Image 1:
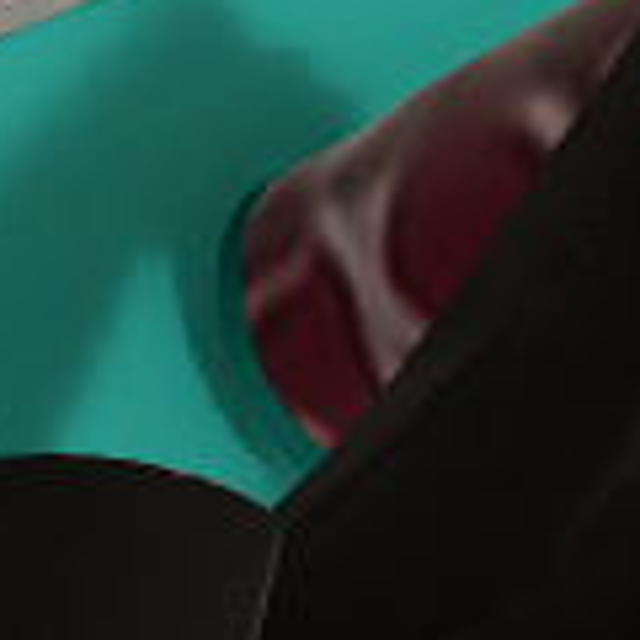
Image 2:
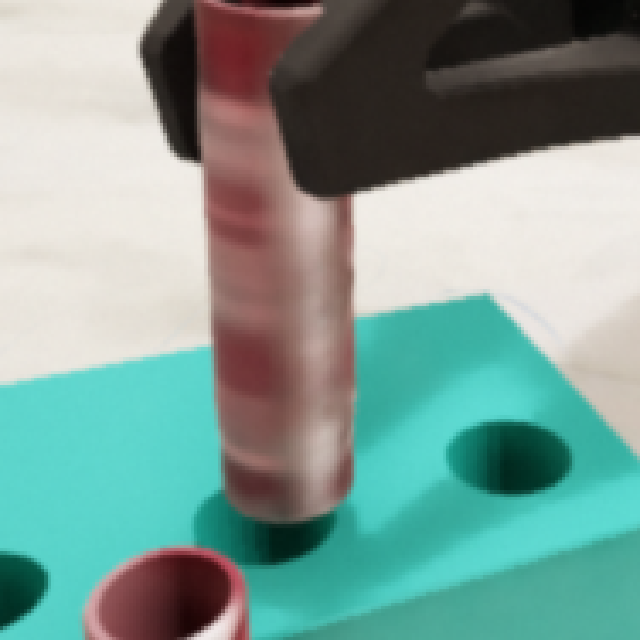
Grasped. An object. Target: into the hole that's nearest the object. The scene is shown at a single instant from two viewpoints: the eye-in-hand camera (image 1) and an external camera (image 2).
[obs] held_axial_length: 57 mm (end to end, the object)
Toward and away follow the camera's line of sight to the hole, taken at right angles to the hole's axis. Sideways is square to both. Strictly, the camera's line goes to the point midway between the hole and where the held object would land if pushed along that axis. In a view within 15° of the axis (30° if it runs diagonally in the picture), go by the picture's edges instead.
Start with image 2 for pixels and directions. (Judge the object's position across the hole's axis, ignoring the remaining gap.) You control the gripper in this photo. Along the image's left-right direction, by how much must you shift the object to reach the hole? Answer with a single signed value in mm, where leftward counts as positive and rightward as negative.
+2.6 mm
